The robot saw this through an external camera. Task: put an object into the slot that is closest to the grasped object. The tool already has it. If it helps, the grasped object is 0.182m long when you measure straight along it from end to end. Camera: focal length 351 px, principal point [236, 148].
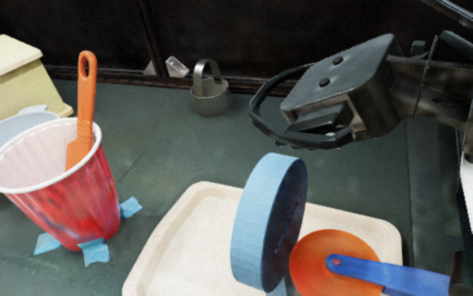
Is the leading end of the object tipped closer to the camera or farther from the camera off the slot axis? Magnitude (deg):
3° closer
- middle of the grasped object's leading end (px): [291, 251]
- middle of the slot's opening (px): [287, 224]
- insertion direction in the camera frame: [-0.89, -0.18, 0.41]
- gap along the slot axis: 2.1 mm
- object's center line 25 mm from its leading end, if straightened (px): [328, 263]
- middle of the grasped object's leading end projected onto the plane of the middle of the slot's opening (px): [288, 250]
